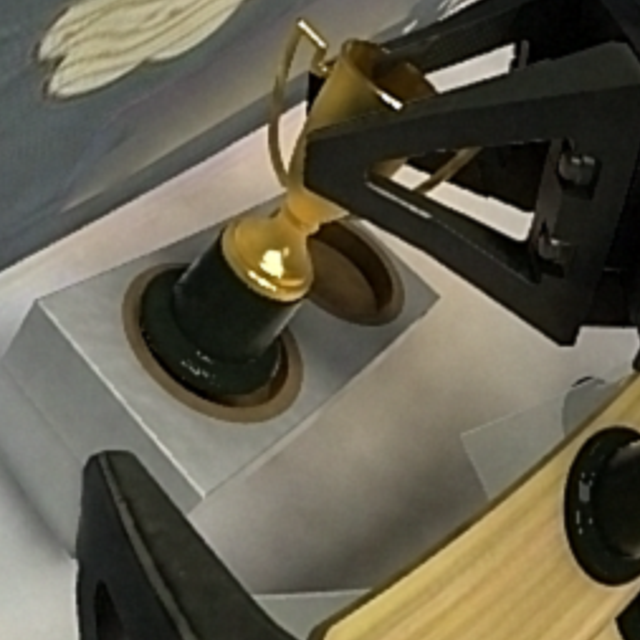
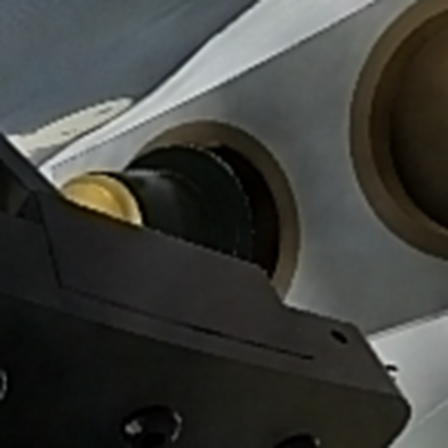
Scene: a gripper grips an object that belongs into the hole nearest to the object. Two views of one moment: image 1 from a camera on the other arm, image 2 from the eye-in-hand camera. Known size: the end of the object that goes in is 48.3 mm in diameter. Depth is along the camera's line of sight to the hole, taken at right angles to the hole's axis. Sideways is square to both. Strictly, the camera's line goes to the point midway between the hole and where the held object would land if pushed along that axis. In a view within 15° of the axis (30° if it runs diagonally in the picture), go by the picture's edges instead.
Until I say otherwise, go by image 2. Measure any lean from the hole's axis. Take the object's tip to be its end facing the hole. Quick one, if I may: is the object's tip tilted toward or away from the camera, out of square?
Away

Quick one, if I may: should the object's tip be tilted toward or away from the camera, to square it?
Toward

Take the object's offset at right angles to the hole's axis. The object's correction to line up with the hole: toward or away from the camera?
Toward

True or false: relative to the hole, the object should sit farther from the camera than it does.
False
